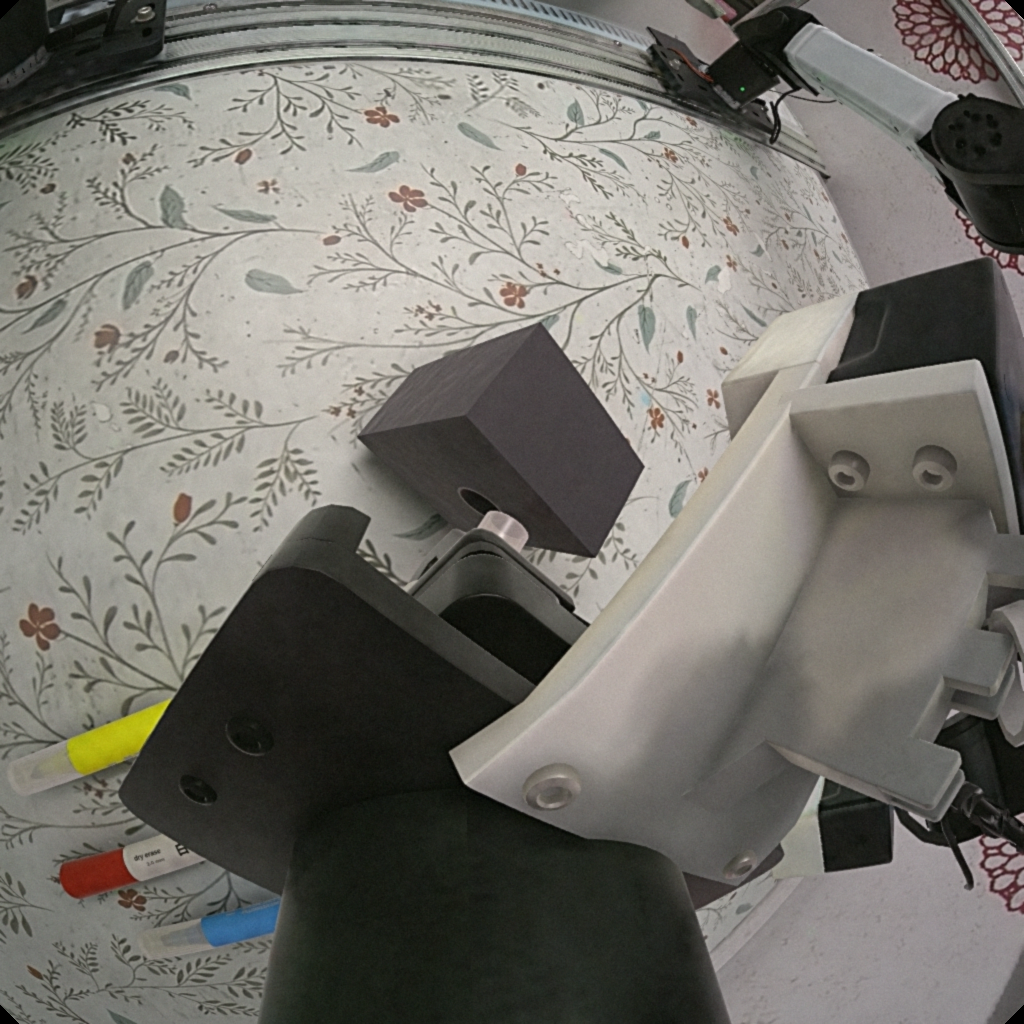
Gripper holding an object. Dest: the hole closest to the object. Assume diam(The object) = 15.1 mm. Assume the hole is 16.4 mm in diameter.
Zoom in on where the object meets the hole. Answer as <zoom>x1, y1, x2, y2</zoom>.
<zoom>440, 390, 630, 580</zoom>
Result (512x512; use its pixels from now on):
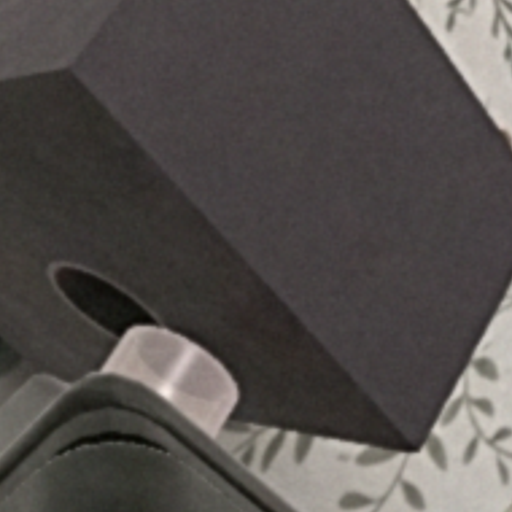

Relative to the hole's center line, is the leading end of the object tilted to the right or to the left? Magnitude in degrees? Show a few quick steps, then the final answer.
Leading end at (181, 366)
10 mm back along its center line: (138, 434)
If it were straight, that would be at (136, 436)
The difference has a component of 0.3 px to the right
At about 8.75 px/mm, that's 0.3 / 8.75 = 0.0 mm
Its rear end leans asin(0.0 / 10) = 0° that way
Answer: 0 degrees

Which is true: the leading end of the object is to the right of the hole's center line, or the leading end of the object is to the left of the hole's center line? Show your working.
Leading end at (181, 366), hole at (110, 309)
Gap along the axis ≈ 3.0 mm
Pushed straight in, it lands at (195, 346)
Its miss has a component of 91.2 px to the right
Scale that way ≈ 8.35 px/mm
Offset = 91.2 / 8.35 = 10.9 mm
Answer: right

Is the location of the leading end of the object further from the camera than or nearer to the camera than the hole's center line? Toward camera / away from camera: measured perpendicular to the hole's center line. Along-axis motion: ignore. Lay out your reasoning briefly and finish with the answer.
Leading end at (181, 366), hole at (110, 309)
Gap along the axis ≈ 3.0 mm
Pushed straight in, it lands at (195, 346)
Its miss has a component of 16.2 px nearer to the camera
Scale that way ≈ 2.64 px/mm
Offset = 16.2 / 2.64 = 6.1 mm
Answer: nearer

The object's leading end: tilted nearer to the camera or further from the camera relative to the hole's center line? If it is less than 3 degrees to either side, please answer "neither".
further

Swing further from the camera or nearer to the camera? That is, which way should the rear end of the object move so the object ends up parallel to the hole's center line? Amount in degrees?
further, 6 degrees
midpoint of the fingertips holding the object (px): (91, 489)
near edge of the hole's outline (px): (120, 289)
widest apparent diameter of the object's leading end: 129 px
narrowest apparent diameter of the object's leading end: 52 px
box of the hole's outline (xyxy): [54, 266, 167, 349]
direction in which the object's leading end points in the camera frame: [0.49, -0.76, 0.43]
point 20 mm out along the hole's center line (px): (19, 442)
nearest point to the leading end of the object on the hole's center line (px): (96, 328)
